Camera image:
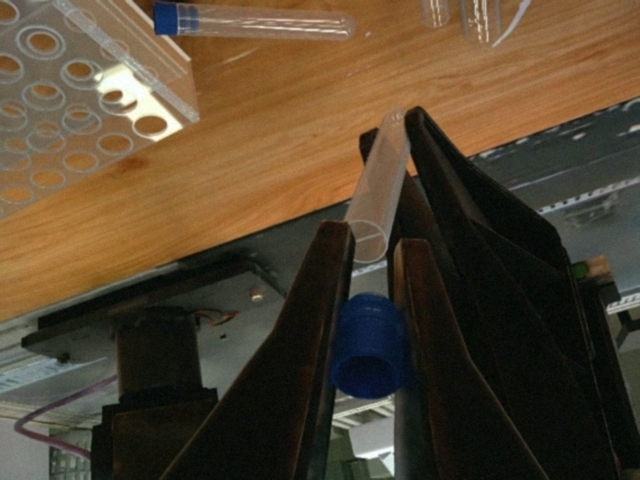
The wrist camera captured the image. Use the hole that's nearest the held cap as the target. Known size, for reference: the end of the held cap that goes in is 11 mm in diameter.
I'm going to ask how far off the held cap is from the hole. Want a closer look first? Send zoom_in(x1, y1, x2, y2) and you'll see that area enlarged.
zoom_in(270, 140, 540, 410)
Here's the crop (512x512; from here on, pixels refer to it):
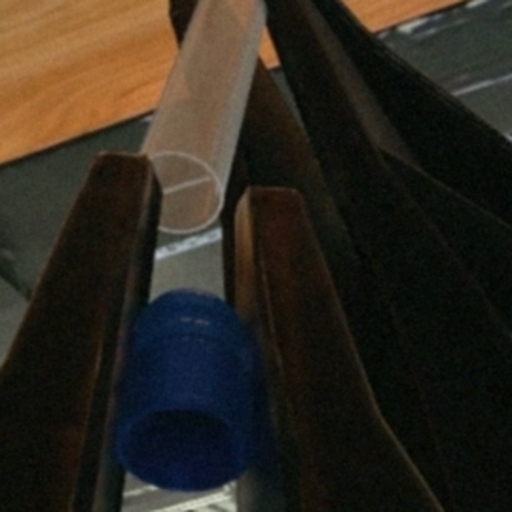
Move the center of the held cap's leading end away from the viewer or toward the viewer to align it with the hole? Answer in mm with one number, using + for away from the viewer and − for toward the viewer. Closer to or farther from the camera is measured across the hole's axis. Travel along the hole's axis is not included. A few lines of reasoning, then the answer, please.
Leading end at (189, 320), hole at (174, 193)
Gap along the axis ≈ 25.8 mm
Pushed straight in, it lands at (223, 185)
Its miss has a component of 20.5 px toward the viewer
Scale that way ≈ 6.71 px/mm
Offset = 20.5 / 6.71 = 3.1 mm
Answer: 3.1
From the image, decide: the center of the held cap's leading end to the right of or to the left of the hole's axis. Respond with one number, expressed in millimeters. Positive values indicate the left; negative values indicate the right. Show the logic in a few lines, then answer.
Leading end at (189, 320), hole at (174, 193)
Gap along the axis ≈ 25.8 mm
Pushed straight in, it lands at (223, 185)
Its miss has a component of 45.1 px to the right
Scale that way ≈ 8.15 px/mm
Offset = 45.1 / 8.15 = 5.5 mm
Answer: -5.5
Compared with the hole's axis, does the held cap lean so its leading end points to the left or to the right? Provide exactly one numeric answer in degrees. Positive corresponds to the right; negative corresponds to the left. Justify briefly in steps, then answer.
Leading end at (189, 320)
10 mm back along its center line: (185, 394)
If it were straight, that would be at (172, 386)
The difference has a component of 14.8 px to the right
At about 10.45 px/mm, that's 14.8 / 10.45 = 1.4 mm
Its tail end leans asin(1.4 / 10) = 8° that way, so its leading end points to the left
Answer: -8
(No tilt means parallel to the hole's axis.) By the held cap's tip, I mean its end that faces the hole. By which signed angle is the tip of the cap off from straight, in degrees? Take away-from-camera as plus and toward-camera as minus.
-4°
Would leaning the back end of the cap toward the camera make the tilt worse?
No
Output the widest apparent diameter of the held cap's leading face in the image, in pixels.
106
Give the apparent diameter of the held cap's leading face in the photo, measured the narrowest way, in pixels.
75
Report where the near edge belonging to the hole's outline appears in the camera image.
(184, 156)
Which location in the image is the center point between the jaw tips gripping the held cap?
(197, 167)
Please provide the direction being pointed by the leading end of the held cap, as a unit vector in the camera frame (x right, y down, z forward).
[0.10, -0.62, 0.78]
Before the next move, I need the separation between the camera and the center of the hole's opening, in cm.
13.9 cm
